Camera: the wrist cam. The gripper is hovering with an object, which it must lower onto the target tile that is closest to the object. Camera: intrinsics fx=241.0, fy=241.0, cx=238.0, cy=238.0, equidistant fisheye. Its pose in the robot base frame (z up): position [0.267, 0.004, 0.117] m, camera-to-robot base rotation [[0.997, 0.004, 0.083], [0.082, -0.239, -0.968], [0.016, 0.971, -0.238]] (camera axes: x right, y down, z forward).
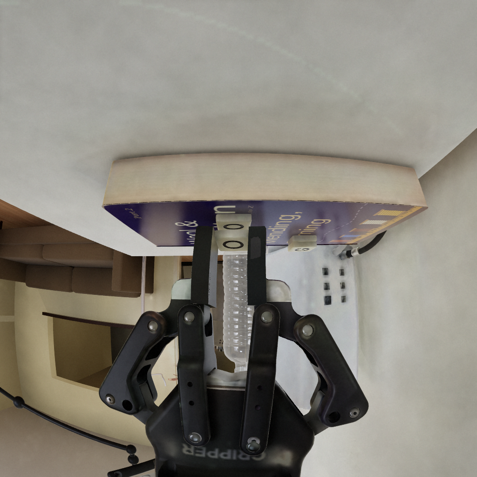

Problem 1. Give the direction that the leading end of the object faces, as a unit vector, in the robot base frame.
[0.06, -0.21, -0.98]

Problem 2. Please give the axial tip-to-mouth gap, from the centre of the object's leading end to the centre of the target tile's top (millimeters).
6.5 mm

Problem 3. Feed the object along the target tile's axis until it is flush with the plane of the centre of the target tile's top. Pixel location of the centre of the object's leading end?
[233, 226]

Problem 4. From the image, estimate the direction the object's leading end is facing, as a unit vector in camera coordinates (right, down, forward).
[0.03, -0.90, 0.44]

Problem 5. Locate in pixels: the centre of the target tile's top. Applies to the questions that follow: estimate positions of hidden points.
[233, 226]

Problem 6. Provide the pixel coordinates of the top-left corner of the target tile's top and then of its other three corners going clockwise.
[215, 221], [252, 221], [249, 231], [217, 231]

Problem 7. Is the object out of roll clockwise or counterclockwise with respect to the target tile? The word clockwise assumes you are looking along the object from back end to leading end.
Counterclockwise

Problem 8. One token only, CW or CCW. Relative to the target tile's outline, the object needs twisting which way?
CW

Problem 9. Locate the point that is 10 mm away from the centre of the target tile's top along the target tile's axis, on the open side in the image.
[233, 243]

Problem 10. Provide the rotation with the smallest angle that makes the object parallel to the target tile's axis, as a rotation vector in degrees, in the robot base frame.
[12, 4, 0]

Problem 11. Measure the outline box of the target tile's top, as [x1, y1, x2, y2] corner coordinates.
[215, 221, 252, 231]

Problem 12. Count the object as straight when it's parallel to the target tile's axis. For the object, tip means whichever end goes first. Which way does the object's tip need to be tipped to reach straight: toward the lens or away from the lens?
Toward the lens, by 12°.

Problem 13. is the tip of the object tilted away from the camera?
yes

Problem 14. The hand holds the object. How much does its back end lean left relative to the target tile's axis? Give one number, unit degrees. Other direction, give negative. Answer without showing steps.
3

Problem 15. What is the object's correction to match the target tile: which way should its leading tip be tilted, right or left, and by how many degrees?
Left, 3 degrees

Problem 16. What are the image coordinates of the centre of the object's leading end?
[233, 237]
